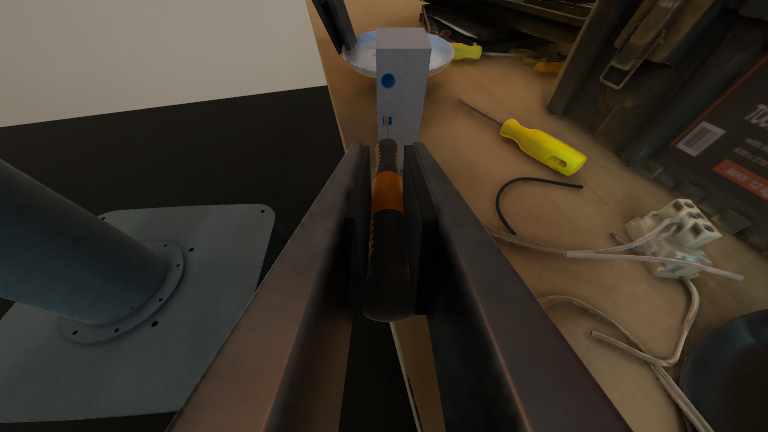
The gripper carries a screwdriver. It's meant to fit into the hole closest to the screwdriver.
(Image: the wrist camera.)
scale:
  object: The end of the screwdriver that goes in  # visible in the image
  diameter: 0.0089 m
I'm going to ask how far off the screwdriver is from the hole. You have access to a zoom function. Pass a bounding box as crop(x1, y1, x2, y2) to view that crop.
crop(300, 40, 420, 160)
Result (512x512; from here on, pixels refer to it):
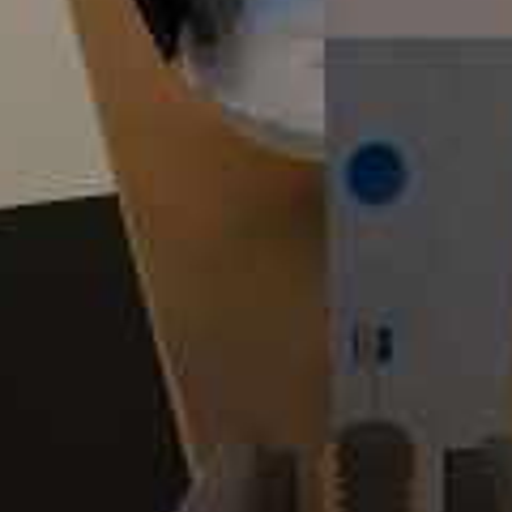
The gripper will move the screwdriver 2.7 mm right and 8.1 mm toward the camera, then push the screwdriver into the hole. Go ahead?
No. Swing the screwdriver's back end 7.2 deg away from the camera, pivoting on its leading end. Then make that move, and slide it straight in.
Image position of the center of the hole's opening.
(376, 175)
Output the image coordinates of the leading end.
(369, 327)
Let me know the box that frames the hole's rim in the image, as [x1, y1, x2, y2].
[348, 144, 404, 204]
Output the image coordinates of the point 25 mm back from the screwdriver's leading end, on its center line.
(371, 401)
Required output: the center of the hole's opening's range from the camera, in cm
20.1 cm
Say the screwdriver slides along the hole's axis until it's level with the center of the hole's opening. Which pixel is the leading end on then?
(364, 224)
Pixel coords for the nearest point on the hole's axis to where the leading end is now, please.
(383, 276)
